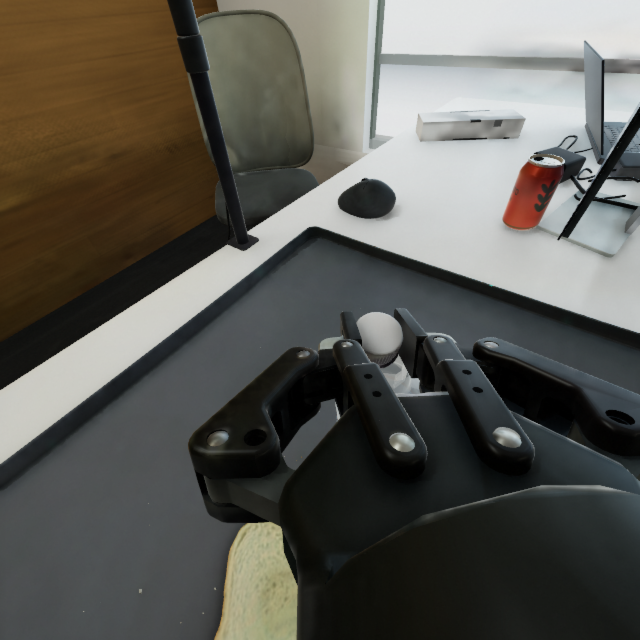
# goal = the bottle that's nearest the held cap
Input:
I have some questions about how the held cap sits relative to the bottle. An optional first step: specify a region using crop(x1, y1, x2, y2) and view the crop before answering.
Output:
crop(320, 310, 430, 420)
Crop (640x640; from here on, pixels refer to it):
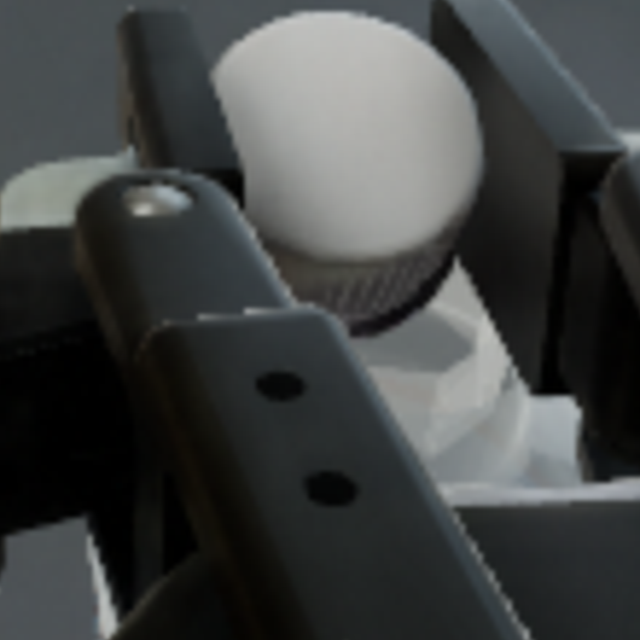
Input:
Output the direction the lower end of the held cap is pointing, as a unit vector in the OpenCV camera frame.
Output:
[0.01, 0.51, 0.86]
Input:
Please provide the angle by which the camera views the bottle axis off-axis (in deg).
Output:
36
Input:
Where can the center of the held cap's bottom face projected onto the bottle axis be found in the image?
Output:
(414,249)
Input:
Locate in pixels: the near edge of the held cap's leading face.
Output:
(288,341)
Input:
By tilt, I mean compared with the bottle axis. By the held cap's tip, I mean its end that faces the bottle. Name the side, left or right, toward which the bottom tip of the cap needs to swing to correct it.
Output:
right
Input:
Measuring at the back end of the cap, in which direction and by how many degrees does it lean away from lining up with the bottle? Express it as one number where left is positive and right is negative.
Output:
-6°
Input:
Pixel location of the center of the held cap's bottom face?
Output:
(314,210)
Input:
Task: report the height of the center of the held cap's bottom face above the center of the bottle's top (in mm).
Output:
7.1
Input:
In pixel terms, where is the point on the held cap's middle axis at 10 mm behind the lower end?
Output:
(330,163)
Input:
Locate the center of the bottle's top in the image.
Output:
(405,293)
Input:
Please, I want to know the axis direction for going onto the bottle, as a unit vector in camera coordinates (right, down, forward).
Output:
[0.05, 0.68, 0.73]
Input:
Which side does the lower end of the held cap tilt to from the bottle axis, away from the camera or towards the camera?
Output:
away
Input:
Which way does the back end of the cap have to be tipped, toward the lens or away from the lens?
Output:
Away from the lens
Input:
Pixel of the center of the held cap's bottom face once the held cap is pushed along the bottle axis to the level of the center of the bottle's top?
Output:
(309,255)
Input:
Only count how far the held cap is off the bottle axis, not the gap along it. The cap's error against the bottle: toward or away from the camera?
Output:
Away
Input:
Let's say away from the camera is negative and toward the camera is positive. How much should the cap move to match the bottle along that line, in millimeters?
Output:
+2.5 mm
